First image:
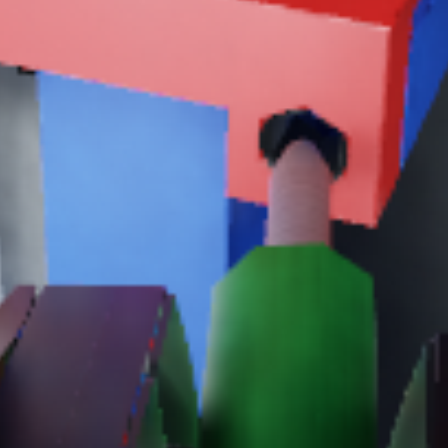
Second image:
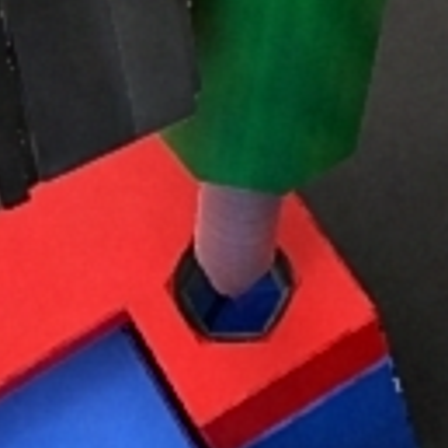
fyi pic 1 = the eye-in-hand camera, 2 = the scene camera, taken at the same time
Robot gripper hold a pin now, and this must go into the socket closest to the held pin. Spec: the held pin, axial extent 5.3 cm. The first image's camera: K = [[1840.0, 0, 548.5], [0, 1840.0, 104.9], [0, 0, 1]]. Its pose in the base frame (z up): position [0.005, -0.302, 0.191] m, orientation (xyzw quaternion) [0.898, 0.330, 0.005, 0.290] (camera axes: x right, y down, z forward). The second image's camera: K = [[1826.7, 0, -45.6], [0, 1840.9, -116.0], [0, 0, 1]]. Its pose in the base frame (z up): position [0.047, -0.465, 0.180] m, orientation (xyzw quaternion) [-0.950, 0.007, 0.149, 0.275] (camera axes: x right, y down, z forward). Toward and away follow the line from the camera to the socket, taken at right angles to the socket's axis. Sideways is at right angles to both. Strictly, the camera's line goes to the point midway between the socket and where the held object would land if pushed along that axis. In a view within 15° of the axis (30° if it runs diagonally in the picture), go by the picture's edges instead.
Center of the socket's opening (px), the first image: (302, 149)
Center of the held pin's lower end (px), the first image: (302, 150)
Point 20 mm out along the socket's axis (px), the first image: (238, 268)
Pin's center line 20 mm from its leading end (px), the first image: (297, 273)
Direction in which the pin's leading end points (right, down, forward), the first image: [-0.09, -0.54, 0.83]
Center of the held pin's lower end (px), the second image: (230, 280)
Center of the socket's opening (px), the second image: (232, 283)
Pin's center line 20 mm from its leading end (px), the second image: (248, 138)
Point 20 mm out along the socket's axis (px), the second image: (184, 182)
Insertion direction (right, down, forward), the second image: [0.29, 0.52, 0.80]
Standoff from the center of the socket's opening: 0.3 mm
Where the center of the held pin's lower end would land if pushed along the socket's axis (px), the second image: (231, 281)
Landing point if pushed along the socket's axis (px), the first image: (303, 148)

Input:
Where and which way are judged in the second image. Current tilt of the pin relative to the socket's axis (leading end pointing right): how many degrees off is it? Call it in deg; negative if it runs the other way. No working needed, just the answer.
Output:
-15

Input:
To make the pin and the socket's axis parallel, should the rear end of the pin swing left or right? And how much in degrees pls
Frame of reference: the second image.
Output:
15° left

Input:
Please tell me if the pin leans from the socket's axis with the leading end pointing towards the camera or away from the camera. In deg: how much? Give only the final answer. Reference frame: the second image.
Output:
3° towards

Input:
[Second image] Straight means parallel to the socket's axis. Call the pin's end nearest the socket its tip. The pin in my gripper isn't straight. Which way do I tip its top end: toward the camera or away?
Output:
Toward the camera.

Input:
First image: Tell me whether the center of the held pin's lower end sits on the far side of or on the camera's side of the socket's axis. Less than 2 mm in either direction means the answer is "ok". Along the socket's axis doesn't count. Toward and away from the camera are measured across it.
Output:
ok
